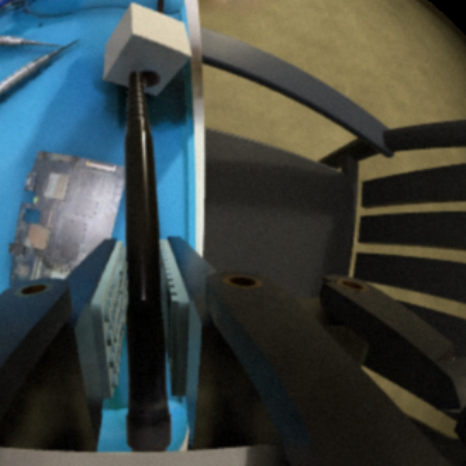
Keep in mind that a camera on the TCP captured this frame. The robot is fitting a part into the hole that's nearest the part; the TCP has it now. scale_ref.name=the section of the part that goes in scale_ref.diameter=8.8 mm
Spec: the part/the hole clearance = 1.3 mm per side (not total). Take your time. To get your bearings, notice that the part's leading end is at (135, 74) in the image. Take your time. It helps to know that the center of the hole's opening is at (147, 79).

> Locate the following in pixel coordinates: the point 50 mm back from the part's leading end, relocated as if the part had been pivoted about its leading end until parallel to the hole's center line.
(137, 149)
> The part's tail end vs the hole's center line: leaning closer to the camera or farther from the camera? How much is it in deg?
Farther, 2°
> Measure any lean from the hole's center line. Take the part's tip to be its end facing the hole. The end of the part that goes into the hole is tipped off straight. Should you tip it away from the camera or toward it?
away
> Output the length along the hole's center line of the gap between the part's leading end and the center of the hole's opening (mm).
4 mm
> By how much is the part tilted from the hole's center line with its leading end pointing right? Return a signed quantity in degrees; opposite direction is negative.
-1
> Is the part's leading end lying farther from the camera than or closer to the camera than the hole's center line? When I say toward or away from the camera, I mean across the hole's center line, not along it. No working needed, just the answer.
Closer
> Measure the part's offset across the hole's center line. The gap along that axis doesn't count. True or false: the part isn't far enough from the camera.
True
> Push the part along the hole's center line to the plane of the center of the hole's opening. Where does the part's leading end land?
(135, 70)
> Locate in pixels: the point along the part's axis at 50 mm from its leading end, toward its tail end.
(139, 152)
